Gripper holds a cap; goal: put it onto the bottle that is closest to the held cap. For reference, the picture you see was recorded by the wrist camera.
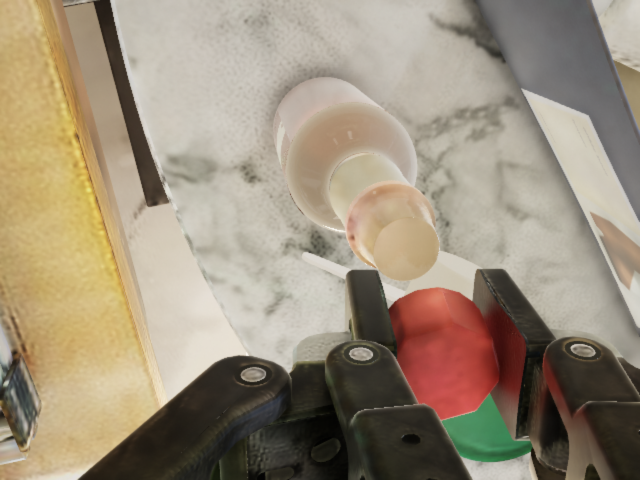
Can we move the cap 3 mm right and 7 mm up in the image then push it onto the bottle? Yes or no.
No. Tilt the cap's back end 5 degrees right and 7 degrees up in the image, pivoting on its leading end. Then make that move, and slide it straight on.
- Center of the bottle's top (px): [406, 249]
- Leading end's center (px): [430, 335]
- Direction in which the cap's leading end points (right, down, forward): [-0.04, -0.45, 0.89]
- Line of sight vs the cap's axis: 36 degrees
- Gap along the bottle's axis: 35 mm
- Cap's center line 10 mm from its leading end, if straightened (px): [442, 356]
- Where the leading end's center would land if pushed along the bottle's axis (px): [395, 275]
